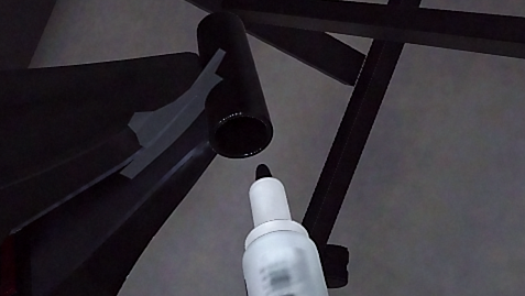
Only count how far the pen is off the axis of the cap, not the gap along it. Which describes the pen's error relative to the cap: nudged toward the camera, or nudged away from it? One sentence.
It's nudged away from the camera.

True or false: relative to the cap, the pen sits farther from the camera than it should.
True

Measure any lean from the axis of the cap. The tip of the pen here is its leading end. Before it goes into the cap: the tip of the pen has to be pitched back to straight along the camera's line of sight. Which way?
Toward the lens

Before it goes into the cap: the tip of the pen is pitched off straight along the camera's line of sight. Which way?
Away from the lens

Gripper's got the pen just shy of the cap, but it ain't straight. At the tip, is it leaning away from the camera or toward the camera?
Away

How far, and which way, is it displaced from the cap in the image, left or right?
3 mm right
